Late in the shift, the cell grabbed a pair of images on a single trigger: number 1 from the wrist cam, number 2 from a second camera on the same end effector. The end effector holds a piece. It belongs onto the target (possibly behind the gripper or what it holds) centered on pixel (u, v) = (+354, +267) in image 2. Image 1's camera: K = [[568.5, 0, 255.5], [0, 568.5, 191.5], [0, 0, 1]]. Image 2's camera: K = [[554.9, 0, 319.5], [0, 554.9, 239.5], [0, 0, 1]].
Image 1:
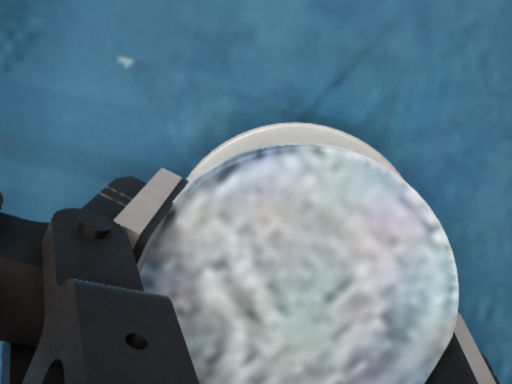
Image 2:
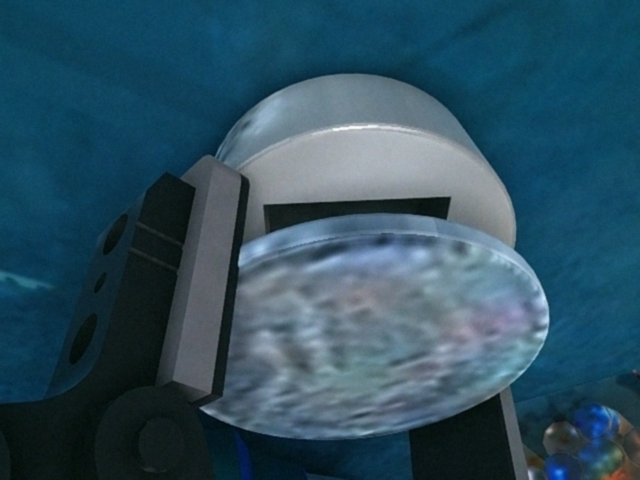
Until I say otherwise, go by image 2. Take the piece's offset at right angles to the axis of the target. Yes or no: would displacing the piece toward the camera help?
Yes
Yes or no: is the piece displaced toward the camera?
No
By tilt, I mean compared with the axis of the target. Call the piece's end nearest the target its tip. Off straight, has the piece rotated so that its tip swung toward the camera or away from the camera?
Toward the camera
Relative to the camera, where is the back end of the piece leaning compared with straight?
Away from the camera
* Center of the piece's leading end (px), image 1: [296, 295]
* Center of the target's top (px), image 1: [293, 255]
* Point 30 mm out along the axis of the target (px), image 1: [294, 292]
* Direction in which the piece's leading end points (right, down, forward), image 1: [0.02, -0.21, 0.98]
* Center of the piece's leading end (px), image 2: [354, 339]
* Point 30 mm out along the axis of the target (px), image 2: [377, 411]
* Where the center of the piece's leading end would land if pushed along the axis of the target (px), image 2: [347, 289]
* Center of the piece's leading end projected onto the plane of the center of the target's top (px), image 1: [295, 280]
